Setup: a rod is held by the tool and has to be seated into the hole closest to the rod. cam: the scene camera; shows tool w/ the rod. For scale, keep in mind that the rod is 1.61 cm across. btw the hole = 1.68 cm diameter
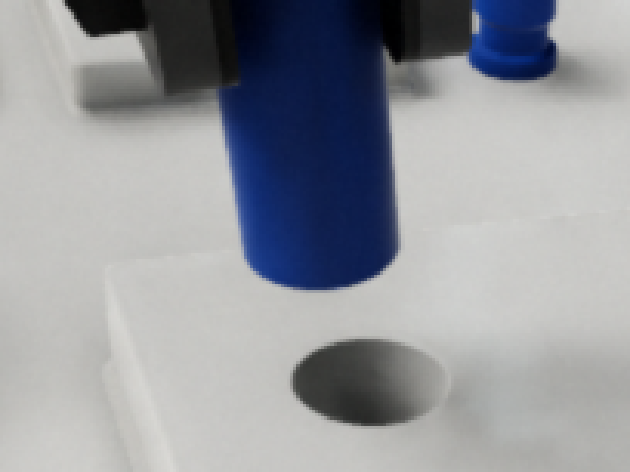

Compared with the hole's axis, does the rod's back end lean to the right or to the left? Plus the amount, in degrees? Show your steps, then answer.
Leading end at x=322, y=247
20 mm back along its center line: x=301, y=75
If it were straight, that would be at x=317, y=66
The difference has a component of 15.6 px to the left
At about 10.64 px/mm, that's 15.6 / 10.64 = 1.5 mm
Its back end leans asin(1.5 / 20) = 4° that way, so its leading end points to the right
Answer: 4° left

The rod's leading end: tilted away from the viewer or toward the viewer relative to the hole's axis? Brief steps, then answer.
Leading end at x=322, y=247
20 mm back along its center line: x=301, y=75
If it were straight, that would be at x=317, y=66
The difference has a component of 7.5 px toward the viewer
At about 4.53 px/mm, that's 7.5 / 4.53 = 1.7 mm
Its back end leans asin(1.7 / 20) = 5° that way, so its leading end points away from the viewer
Answer: away

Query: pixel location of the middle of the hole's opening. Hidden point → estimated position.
x=371, y=380

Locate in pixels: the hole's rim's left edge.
x=292, y=379

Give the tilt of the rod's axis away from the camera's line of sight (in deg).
55

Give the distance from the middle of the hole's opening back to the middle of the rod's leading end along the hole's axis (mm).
16.4

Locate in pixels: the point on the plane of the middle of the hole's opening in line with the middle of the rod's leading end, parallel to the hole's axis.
x=326, y=378

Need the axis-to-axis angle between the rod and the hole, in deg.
6
